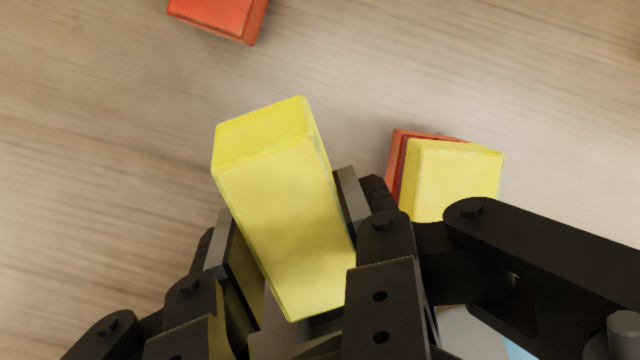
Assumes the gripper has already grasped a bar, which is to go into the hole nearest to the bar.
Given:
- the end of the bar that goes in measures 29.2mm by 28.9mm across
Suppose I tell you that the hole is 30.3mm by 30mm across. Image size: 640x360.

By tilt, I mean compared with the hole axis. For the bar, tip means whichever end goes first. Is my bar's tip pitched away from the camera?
Yes.
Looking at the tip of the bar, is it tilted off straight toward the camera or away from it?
Away
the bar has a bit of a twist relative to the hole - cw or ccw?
ccw
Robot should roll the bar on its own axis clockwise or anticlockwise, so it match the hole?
clockwise
